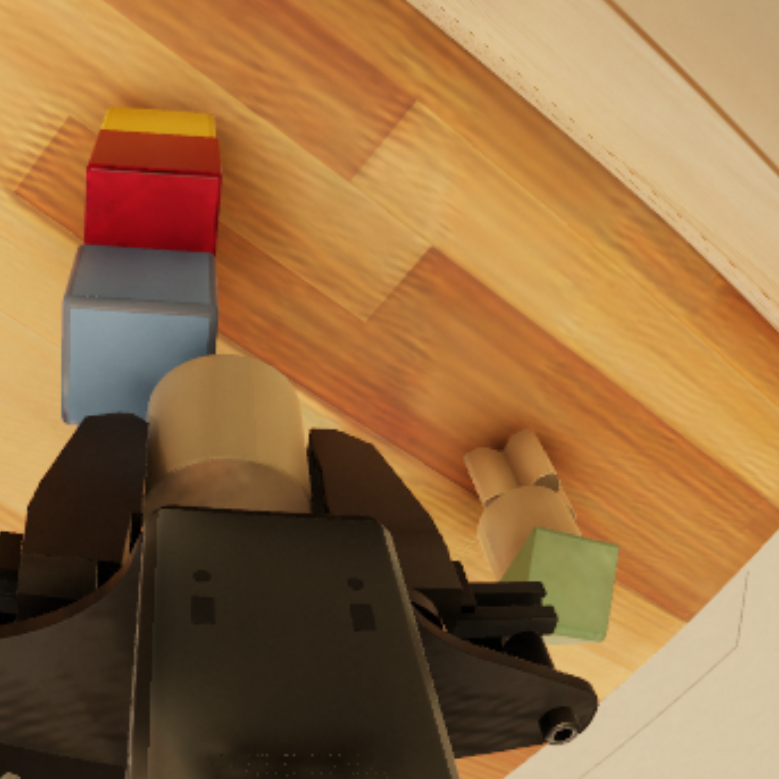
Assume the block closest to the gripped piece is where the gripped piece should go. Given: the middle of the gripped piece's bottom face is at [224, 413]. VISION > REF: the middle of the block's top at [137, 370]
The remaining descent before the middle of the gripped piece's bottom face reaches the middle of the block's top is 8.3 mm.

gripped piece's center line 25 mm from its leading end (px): [226, 505]
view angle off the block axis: 30°
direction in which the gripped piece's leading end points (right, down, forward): [-0.06, -0.44, 0.90]
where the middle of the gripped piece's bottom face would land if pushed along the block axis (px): [222, 391]
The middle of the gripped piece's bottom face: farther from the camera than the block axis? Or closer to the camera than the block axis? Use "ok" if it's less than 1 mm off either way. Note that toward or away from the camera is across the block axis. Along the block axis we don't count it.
farther
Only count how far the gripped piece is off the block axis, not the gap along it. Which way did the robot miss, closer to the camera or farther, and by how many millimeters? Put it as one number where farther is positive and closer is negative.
+4.4 mm
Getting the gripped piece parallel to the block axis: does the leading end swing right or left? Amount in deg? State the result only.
left, 1°
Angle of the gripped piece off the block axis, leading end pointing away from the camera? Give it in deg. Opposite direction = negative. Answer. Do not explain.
-8
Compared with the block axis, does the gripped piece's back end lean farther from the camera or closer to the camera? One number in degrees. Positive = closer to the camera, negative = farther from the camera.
-8
